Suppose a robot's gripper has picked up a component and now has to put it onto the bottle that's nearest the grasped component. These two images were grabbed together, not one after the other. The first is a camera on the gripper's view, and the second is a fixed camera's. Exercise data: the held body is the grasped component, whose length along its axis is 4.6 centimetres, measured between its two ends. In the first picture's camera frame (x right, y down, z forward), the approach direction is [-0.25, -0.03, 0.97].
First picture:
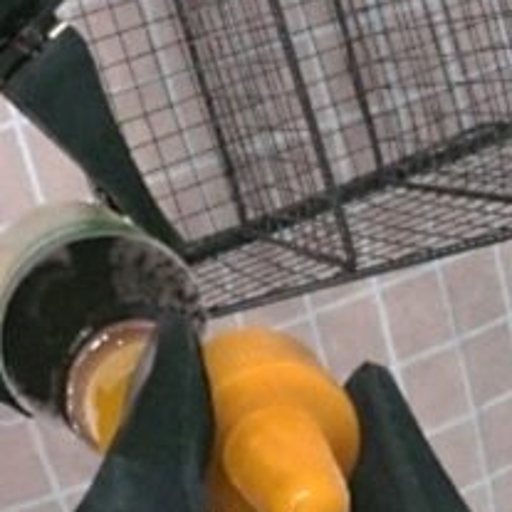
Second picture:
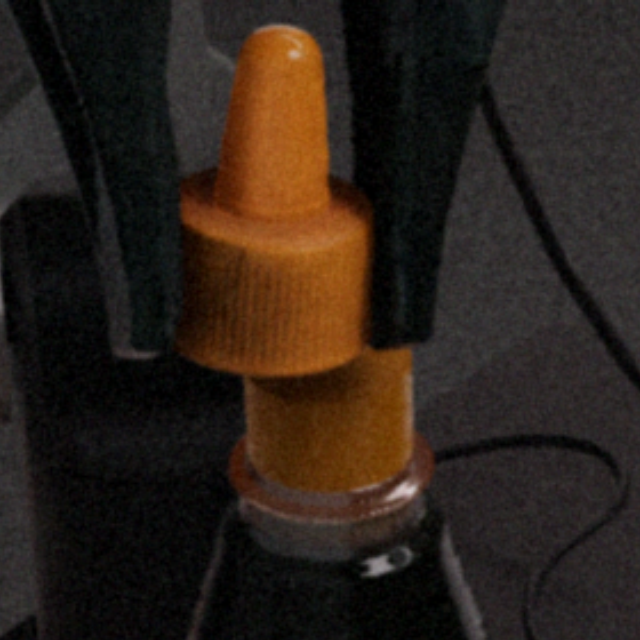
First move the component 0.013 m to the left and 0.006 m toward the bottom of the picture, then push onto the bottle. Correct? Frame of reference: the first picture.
No. Tilt the component's back end 6.5° to the right, pivoting on its leading end. Then make that move, and guide it straight on.
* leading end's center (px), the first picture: (248, 411)
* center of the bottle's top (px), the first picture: (163, 425)
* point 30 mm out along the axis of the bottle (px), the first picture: (204, 483)
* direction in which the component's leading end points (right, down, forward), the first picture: [-0.14, -0.04, 0.99]
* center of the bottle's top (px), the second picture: (327, 358)
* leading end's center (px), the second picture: (263, 326)
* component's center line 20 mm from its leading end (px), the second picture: (271, 201)
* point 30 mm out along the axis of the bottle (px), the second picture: (322, 182)
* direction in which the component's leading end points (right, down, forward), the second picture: [-0.06, 0.89, 0.46]
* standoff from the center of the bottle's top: 0.012 m
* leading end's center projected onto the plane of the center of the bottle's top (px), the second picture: (265, 398)
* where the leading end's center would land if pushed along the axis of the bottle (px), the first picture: (229, 392)

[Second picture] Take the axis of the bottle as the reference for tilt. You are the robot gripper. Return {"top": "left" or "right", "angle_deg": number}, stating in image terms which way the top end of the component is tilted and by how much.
{"top": "right", "angle_deg": 5.4}

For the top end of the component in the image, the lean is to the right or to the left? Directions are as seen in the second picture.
right

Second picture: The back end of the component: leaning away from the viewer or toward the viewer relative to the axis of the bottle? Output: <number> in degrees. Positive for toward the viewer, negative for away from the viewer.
-3.7

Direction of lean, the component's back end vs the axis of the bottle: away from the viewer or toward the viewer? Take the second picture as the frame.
away
